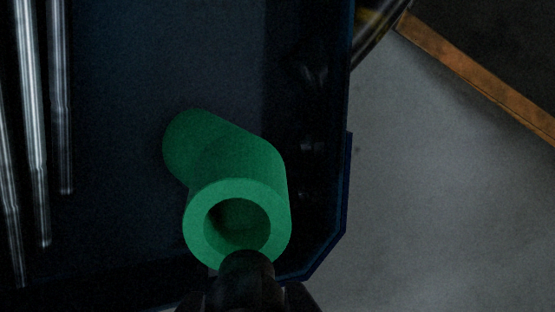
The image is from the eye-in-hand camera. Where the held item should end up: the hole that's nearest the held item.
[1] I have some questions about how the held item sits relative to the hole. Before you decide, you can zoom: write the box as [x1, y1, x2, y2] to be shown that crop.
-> [160, 92, 380, 312]
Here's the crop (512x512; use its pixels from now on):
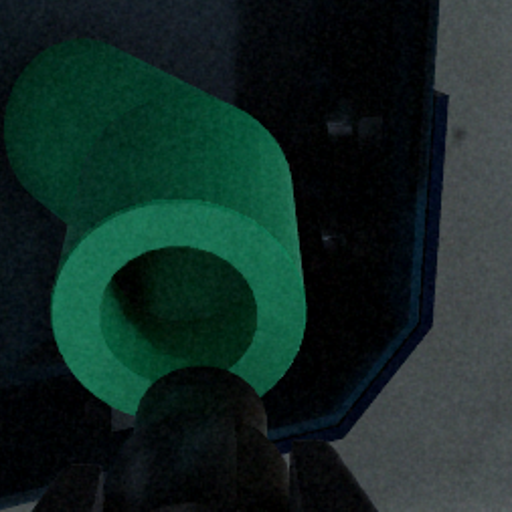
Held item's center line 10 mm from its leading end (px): [198, 480]
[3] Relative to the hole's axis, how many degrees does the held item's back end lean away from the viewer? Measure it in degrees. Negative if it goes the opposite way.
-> -0.8
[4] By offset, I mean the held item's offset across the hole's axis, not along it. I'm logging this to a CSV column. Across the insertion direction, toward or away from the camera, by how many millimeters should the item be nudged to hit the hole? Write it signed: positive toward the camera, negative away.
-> -2
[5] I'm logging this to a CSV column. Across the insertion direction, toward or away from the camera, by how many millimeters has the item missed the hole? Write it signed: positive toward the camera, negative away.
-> 2
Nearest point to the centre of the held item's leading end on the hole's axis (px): [170, 439]
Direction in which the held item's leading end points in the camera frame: [-0.03, -0.37, 0.93]
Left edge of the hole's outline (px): [98, 313]
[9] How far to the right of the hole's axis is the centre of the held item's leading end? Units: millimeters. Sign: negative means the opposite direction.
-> 3
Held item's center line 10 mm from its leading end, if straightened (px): [199, 482]
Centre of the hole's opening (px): [178, 317]
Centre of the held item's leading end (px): [201, 419]
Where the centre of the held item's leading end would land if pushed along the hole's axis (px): [204, 298]
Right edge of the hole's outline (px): [257, 320]
